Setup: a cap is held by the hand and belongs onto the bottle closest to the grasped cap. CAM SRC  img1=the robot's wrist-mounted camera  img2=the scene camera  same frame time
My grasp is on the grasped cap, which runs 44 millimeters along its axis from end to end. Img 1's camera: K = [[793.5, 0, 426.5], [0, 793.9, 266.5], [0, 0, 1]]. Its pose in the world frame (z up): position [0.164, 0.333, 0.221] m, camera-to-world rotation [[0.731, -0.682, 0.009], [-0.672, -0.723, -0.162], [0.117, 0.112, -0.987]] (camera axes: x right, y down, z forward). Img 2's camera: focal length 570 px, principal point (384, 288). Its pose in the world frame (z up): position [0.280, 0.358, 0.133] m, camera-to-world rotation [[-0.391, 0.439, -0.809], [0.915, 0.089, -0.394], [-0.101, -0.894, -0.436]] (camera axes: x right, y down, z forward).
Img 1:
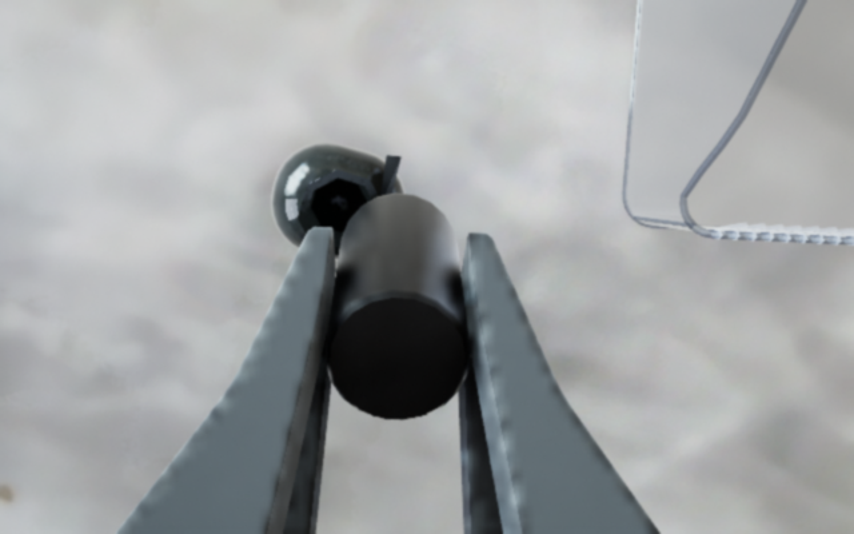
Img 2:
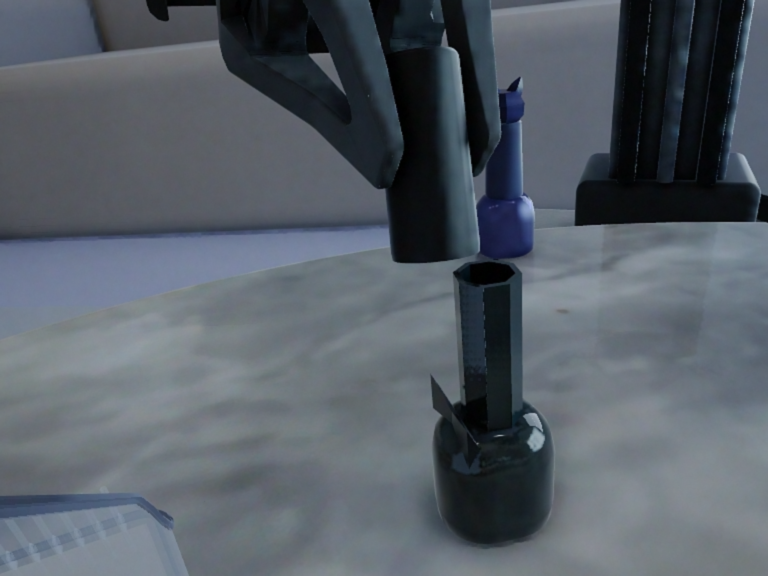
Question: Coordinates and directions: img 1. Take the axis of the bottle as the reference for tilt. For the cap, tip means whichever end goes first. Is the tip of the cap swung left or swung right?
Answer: It's swung right.

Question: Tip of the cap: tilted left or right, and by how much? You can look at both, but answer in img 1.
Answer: Right by 5°

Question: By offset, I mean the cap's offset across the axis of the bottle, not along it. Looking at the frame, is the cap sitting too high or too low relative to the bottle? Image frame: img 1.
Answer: Too low

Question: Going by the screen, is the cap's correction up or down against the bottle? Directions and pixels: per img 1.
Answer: The correction is up on the screen.

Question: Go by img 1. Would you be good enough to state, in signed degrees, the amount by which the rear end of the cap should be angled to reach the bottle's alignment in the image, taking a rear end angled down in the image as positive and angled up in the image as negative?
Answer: -14°

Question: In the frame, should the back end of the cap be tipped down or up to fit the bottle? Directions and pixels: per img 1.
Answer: up
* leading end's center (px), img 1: (399, 248)
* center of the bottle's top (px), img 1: (341, 213)
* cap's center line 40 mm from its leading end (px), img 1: (398, 346)
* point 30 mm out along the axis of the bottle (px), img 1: (344, 223)
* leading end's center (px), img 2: (435, 255)
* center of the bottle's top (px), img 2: (486, 272)
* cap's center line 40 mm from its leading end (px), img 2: (417, 75)
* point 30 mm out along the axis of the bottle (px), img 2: (483, 143)
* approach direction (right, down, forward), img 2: [0.10, 0.89, 0.44]
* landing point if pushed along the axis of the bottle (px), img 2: (436, 274)
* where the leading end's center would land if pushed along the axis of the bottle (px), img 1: (396, 246)

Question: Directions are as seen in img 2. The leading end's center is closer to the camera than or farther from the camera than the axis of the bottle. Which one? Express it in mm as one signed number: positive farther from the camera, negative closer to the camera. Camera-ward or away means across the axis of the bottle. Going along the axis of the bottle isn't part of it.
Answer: +0.1

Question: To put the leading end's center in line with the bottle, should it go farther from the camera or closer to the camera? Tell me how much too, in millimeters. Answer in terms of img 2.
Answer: closer, 0.1 mm

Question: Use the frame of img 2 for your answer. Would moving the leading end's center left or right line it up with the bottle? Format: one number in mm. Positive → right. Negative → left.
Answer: +11.7
